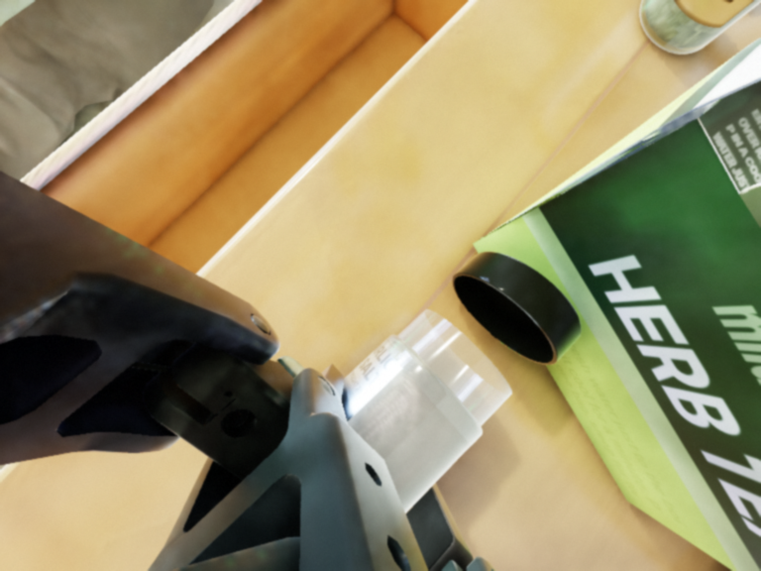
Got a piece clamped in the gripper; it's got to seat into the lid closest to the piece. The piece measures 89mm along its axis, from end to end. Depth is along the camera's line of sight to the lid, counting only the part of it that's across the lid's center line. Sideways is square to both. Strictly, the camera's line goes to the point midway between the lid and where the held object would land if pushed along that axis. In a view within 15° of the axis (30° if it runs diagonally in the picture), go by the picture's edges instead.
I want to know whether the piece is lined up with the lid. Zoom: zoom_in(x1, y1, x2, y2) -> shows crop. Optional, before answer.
zoom_in(280, 140, 590, 450)
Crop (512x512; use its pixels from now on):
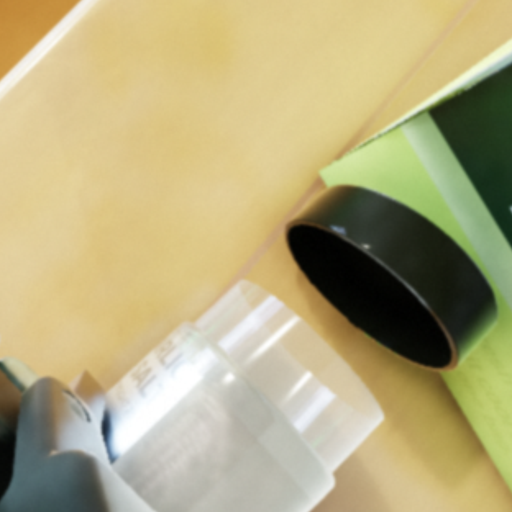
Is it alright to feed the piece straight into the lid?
No. Shift the piece 2.1 mm to the far side. Then slide it straight in.
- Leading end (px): (304, 347)
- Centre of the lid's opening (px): (359, 295)
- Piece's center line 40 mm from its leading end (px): (166, 482)
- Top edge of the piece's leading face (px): (238, 283)
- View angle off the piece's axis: 80°
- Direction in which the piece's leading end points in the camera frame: [0.74, -0.66, 0.12]
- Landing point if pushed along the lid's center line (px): (360, 291)
